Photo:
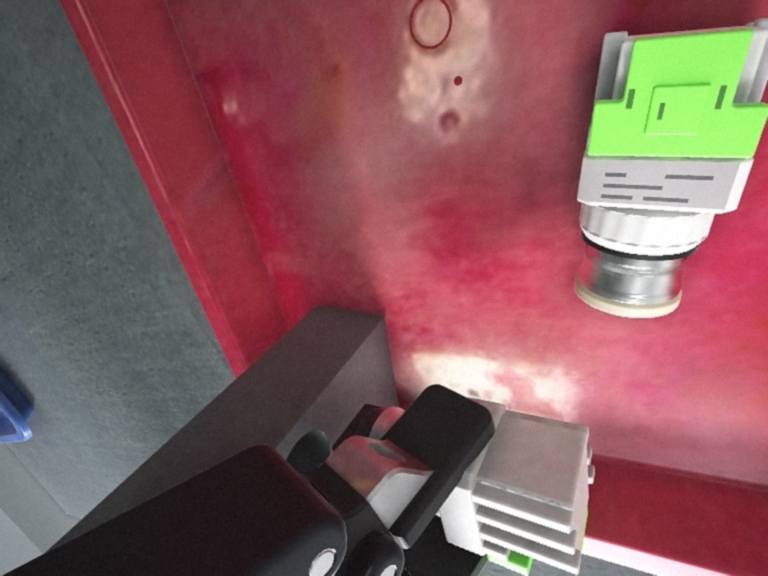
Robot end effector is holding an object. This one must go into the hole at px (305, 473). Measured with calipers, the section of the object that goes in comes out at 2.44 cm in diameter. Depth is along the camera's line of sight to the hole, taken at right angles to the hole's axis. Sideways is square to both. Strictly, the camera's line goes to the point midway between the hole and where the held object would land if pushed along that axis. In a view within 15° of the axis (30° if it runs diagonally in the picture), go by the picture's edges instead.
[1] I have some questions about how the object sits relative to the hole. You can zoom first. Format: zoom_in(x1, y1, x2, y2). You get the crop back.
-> zoom_in(220, 116, 680, 576)
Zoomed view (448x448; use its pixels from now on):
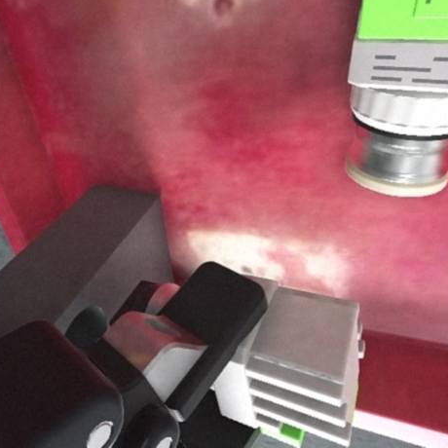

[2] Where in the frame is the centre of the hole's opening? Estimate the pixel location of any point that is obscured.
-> [83, 348]

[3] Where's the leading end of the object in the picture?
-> [128, 310]

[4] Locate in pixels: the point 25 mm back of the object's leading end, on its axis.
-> [192, 329]

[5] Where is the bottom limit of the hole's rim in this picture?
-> [67, 392]

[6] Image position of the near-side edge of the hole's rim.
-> [60, 342]

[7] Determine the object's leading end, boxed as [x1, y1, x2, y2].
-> [106, 277, 148, 345]

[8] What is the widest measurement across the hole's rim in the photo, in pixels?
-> 92 px

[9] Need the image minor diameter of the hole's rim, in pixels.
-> 43 px

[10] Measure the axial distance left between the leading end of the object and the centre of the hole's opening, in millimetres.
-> 10.8 mm

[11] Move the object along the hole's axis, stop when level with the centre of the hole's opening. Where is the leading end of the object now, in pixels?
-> [103, 302]

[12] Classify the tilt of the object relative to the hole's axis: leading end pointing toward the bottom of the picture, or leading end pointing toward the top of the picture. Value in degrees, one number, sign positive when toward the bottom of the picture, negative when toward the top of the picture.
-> 0.4

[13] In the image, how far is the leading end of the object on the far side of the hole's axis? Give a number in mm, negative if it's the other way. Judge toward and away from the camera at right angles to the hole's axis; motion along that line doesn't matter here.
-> 2.3

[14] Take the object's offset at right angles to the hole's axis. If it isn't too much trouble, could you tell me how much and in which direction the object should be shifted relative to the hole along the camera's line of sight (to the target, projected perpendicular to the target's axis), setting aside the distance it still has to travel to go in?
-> 2.3 mm toward the camera

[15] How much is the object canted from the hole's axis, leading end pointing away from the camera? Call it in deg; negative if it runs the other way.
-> 7.2
